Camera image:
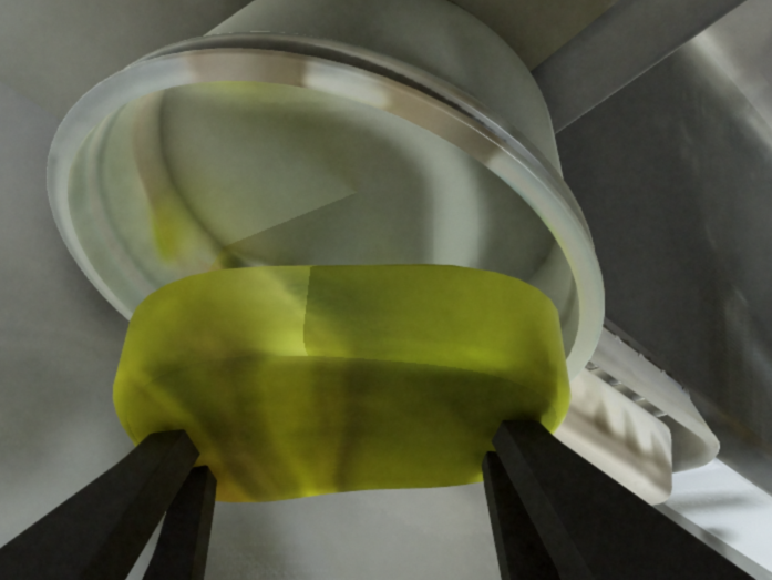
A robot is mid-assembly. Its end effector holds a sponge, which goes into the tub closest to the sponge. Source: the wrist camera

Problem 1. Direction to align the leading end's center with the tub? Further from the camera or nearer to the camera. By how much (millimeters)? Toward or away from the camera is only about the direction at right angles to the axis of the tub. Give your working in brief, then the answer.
Leading end at x=345, y=363, tub at x=318, y=294
Gap along the axis ≈ 17.4 mm
Pushed straight in, it lands at x=363, y=300
Its miss has a component of 8.1 px nearer to the camera
Scale that way ≈ 2.42 px/mm
Offset = 8.1 / 2.42 = 3.3 mm
Answer: Further, 3.3 mm

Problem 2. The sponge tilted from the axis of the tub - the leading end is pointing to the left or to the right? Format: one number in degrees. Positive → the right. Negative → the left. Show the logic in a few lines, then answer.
Leading end at x=345, y=363
20 mm back along its center line: x=347, y=452
If it were straight, that would be at x=321, y=447
The difference has a component of 26.7 px to the right
At about 4.96 px/mm, that's 26.7 / 4.96 = 5.4 mm
Its tail end leans asin(5.4 / 20) = 16° that way, so its leading end points to the left
Answer: -16

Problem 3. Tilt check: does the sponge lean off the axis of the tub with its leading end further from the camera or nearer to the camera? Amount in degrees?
Nearer, 1°

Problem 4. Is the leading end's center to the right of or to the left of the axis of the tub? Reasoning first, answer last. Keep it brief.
Leading end at x=345, y=363, tub at x=318, y=294
Gap along the axis ≈ 17.4 mm
Pushed straight in, it lands at x=363, y=300
Its miss has a component of 44.5 px to the right
Scale that way ≈ 4.25 px/mm
Offset = 44.5 / 4.25 = 10.5 mm
Answer: Right

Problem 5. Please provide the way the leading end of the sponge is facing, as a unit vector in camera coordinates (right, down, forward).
[-0.05, -0.83, 0.55]
